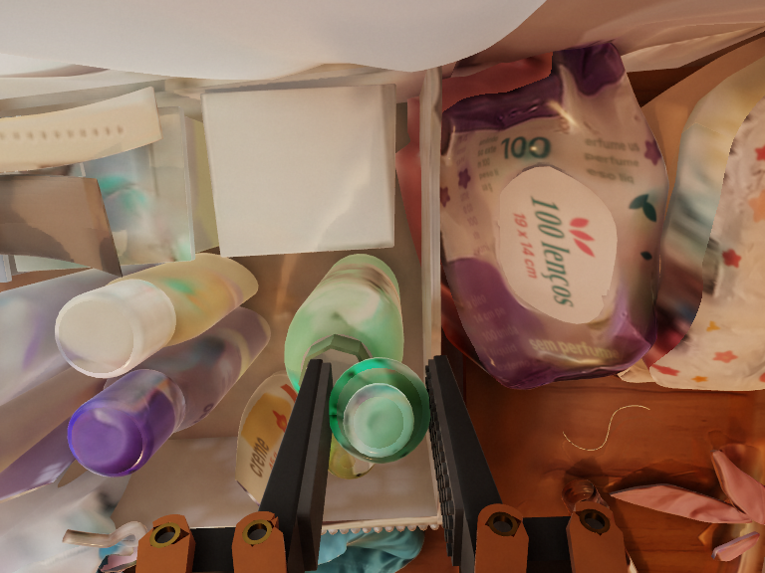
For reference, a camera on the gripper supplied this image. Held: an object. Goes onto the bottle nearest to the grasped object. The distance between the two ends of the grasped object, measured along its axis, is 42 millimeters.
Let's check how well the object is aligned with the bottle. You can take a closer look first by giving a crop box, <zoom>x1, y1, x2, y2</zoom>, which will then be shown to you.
<zoom>230, 323, 480, 573</zoom>
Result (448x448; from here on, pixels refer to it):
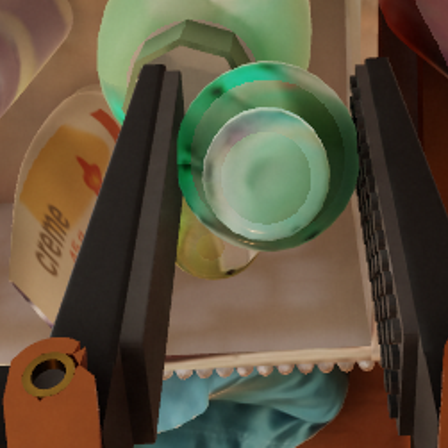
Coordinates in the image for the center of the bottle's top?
(188, 102)
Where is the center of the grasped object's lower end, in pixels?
(268, 146)
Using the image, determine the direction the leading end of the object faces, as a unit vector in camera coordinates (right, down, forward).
[0.00, 0.13, 0.99]
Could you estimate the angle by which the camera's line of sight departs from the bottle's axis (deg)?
22.6°
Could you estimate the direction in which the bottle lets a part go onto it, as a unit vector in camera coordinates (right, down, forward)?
[0.02, -0.19, 0.98]
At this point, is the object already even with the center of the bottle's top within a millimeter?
No
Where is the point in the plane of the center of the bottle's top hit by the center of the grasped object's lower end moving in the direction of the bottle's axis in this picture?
(269, 122)
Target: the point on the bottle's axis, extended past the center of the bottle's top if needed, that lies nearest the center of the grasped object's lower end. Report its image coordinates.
(181, 124)
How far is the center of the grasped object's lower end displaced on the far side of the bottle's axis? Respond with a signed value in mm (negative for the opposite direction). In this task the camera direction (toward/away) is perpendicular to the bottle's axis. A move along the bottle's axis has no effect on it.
1
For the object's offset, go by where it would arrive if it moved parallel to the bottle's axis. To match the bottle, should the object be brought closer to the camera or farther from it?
Closer
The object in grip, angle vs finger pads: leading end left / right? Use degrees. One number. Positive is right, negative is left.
0.1
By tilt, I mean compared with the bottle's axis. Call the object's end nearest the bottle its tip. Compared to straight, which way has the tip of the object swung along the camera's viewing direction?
Away from the camera
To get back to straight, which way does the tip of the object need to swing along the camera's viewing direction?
Toward the camera
